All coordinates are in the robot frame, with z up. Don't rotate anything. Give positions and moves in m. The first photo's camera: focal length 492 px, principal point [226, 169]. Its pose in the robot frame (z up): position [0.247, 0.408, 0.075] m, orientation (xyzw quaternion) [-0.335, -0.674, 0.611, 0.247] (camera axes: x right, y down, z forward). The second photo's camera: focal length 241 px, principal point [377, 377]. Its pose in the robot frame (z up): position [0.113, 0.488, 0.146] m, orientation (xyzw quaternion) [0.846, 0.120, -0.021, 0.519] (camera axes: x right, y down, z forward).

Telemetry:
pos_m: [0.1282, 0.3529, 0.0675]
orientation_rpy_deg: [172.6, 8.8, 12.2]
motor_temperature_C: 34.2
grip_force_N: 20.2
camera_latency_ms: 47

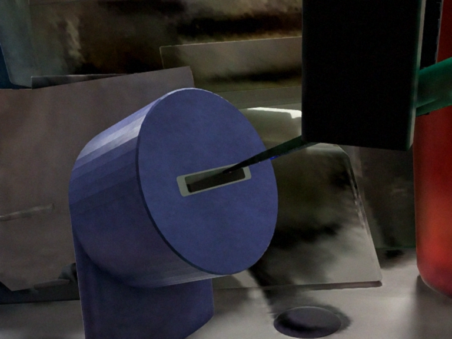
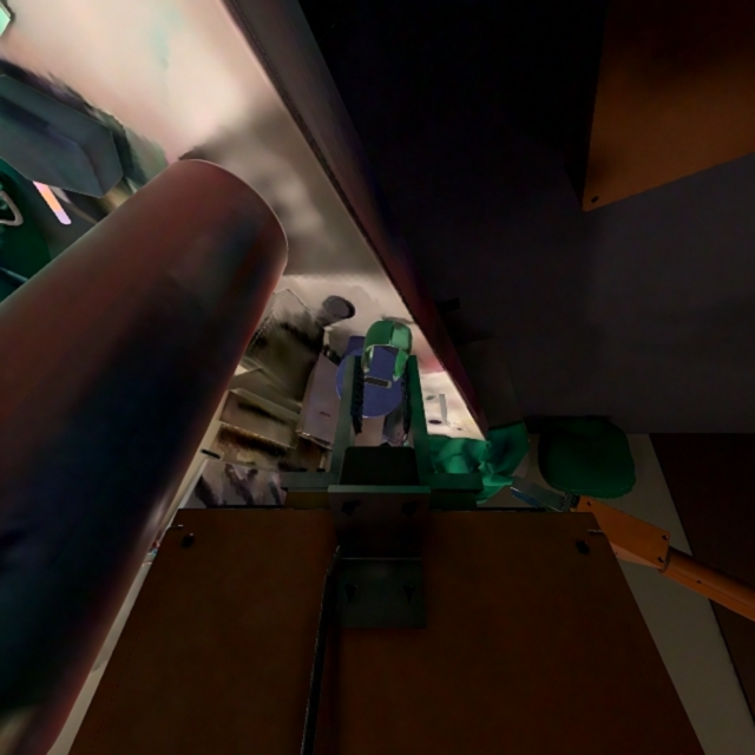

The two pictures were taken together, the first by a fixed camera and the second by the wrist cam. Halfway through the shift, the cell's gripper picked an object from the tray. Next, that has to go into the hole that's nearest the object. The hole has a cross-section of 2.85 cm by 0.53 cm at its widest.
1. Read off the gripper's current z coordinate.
0.0675
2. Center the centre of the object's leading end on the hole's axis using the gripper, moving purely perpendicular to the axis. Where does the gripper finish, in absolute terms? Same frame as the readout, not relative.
[0.1238, 0.3529, 0.0675]
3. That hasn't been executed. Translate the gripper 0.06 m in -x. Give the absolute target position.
[0.0682, 0.3529, 0.0675]
